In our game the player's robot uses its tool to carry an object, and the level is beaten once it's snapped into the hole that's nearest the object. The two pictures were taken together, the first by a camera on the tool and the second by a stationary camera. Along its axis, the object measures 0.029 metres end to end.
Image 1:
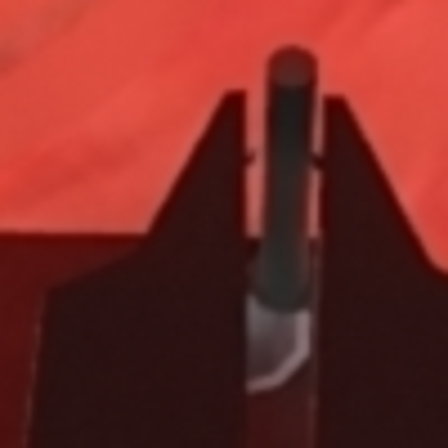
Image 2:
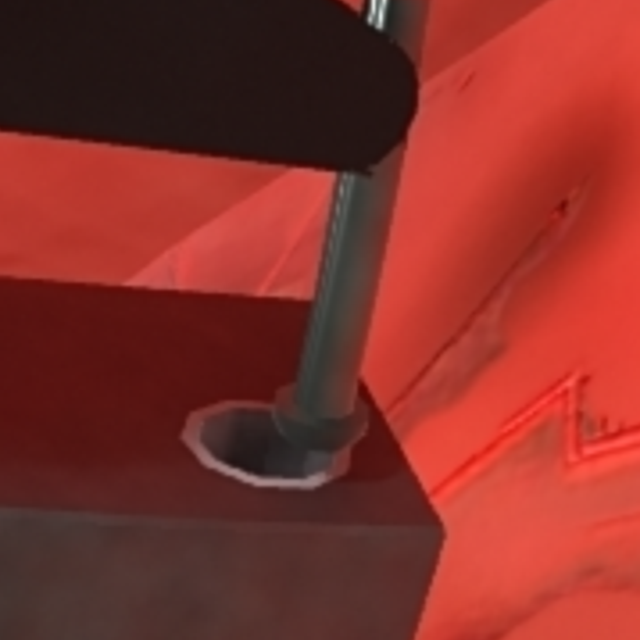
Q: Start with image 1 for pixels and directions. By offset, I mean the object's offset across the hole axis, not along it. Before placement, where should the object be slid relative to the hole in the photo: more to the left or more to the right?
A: It should be slid more to the left.
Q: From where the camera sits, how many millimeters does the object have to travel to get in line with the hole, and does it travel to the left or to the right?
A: 3.5 mm, to the left
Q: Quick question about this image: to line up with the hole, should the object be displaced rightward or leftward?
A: It should be displaced leftward.
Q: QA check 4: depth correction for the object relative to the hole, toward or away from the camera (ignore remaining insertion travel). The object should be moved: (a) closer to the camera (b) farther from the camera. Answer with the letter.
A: a
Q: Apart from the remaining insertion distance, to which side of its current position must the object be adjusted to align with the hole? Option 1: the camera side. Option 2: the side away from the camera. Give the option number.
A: 1
